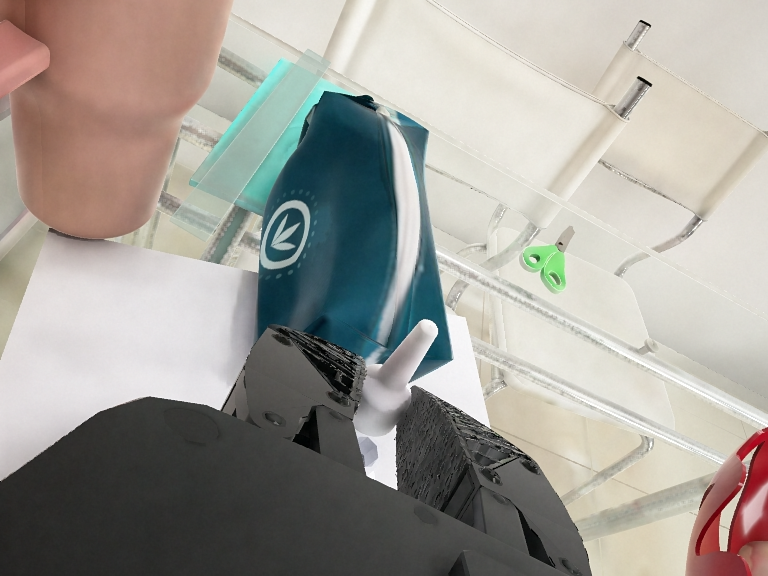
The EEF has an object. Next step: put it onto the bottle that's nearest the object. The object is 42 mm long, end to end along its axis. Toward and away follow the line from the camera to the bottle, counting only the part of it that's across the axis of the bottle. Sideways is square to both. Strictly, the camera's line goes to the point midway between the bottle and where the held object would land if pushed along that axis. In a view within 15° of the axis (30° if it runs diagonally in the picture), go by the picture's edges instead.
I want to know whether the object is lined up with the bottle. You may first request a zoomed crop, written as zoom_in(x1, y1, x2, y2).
zoom_in(240, 290, 460, 510)
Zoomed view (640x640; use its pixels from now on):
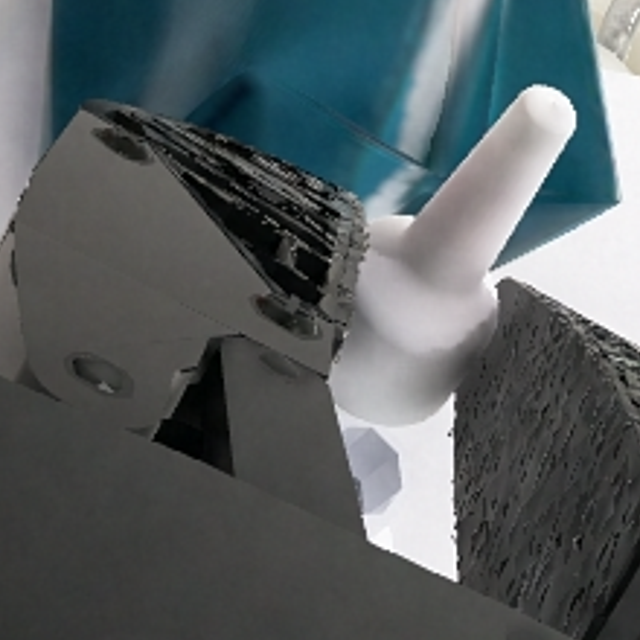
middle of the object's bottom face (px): x=370, y=357
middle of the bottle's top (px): x=360, y=469
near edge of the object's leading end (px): x=317, y=397
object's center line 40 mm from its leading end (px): x=542, y=118
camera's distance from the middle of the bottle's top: 19.9 cm
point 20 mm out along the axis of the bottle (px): x=433, y=410
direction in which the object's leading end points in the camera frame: [-0.44, 0.71, 0.54]
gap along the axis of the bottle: 23.6 mm
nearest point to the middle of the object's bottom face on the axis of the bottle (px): x=447, y=398
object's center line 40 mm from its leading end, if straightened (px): x=549, y=190
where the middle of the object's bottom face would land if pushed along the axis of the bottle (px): x=289, y=432

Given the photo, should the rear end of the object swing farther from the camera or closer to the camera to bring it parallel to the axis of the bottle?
closer

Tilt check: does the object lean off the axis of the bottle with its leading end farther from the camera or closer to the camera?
closer

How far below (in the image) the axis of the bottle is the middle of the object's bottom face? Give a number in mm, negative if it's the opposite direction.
-9.1

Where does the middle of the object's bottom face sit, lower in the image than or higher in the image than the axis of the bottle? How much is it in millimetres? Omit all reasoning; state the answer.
higher, 9.1 mm

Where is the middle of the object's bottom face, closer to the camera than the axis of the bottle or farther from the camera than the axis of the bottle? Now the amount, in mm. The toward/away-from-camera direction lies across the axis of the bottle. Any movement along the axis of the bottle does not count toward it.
closer, 4.5 mm

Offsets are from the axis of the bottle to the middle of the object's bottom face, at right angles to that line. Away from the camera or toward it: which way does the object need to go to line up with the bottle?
away

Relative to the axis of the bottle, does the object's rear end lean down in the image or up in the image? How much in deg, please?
up, 8 deg

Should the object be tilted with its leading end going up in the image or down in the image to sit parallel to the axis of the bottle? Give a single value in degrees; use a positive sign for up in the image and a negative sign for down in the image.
8
